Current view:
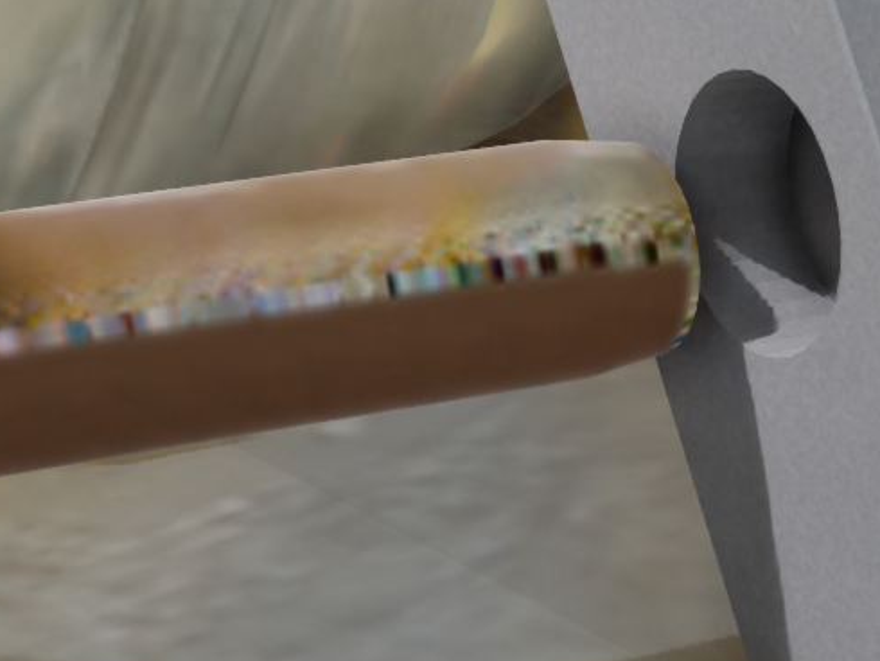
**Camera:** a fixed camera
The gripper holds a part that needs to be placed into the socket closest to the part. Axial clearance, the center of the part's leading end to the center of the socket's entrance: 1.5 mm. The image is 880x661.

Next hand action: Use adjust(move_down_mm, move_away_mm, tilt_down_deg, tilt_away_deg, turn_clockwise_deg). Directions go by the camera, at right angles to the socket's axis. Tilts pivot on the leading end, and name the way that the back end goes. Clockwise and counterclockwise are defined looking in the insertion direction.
adjust(-1.6, -19.5, 1, 0, 0)
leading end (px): [655, 248]
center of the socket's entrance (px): [754, 216]
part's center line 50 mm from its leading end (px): [259, 311]
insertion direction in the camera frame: [0.89, -0.15, 0.44]
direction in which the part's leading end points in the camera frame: [0.89, -0.13, 0.44]
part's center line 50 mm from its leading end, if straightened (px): [259, 321]
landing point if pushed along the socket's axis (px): [666, 246]
